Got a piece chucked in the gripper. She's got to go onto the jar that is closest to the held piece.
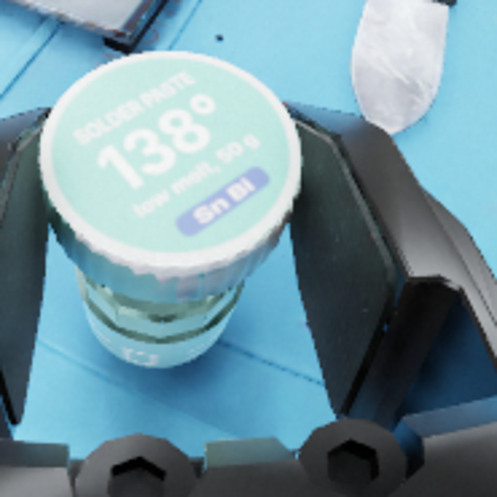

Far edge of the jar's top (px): (168, 172)
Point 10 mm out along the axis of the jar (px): (164, 219)
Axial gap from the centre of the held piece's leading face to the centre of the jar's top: 24.1 mm
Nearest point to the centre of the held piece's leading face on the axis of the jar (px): (167, 176)

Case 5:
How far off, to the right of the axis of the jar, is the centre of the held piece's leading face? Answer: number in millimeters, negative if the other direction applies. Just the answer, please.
0.2

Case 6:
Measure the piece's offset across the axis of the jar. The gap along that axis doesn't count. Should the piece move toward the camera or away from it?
away

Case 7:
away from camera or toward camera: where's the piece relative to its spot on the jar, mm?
toward camera, 2.5 mm
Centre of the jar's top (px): (162, 243)
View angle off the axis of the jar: 26°
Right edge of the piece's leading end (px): (288, 196)

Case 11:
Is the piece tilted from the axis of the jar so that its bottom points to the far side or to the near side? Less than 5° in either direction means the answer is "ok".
ok
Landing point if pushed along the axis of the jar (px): (162, 255)
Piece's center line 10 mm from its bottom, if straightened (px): (170, 154)
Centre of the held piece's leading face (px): (168, 190)
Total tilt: 1°
